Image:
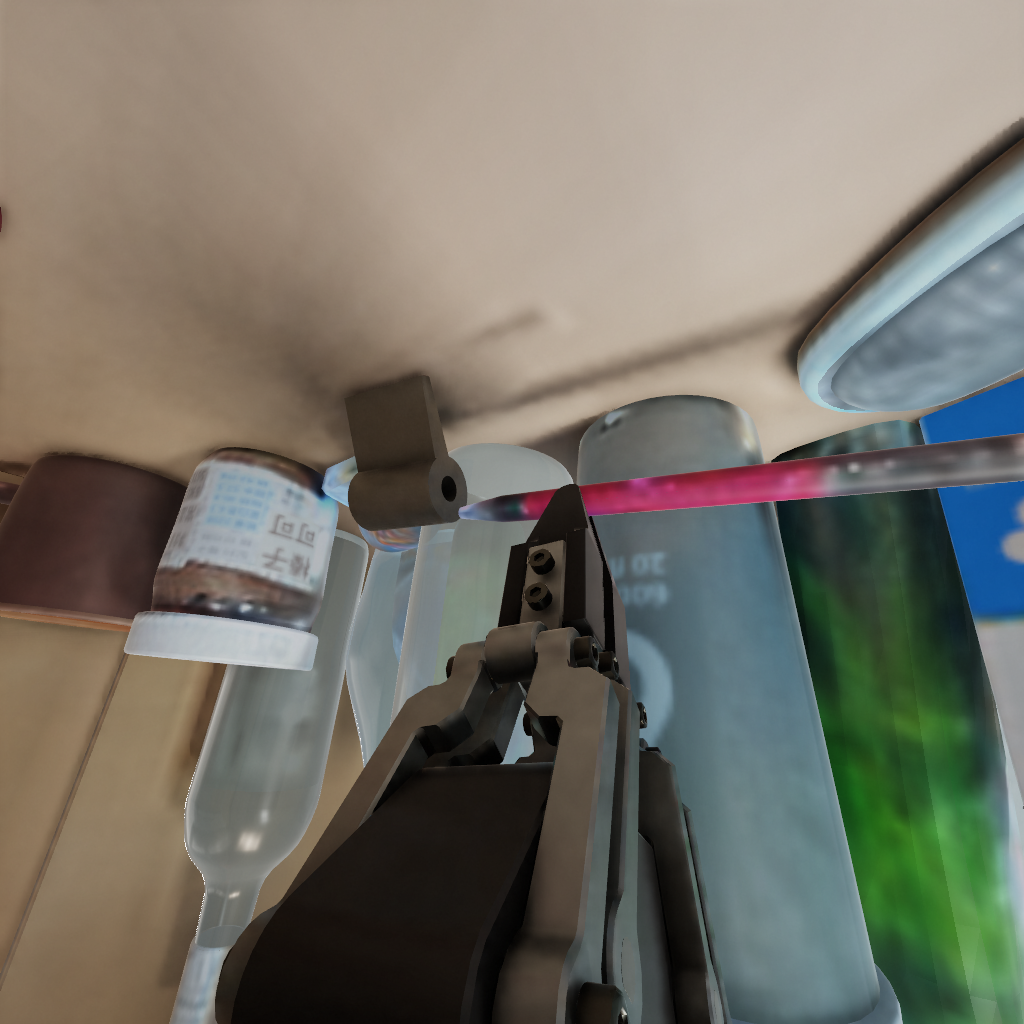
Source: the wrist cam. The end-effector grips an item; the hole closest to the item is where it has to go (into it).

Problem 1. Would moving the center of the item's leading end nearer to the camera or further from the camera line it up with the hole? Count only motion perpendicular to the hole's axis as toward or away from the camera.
Further
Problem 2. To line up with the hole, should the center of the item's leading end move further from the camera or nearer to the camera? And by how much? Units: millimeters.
Further, 3.0 mm
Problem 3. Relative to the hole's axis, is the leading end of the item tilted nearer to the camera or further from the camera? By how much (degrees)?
Further, 5.1°
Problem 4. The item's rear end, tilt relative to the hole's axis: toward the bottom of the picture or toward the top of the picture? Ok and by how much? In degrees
Down, 0.7°
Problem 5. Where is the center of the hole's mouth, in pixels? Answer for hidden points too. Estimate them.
[449, 488]
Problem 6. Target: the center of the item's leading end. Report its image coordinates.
[462, 512]
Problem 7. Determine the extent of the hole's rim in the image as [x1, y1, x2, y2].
[441, 475, 456, 501]
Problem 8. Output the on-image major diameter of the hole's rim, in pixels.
26 px
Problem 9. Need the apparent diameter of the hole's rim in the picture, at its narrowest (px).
15 px
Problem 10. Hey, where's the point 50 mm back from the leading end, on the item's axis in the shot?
[586, 500]
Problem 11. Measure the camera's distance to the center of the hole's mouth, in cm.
17.6 cm
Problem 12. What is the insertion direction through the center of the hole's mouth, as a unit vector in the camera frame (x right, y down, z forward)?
[-0.89, 0.10, 0.45]
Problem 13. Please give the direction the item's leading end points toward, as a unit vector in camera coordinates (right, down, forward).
[-0.85, 0.08, 0.53]
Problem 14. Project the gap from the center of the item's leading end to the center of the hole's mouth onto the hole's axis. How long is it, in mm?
6.3 mm
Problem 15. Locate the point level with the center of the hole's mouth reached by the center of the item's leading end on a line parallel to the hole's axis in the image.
[448, 514]
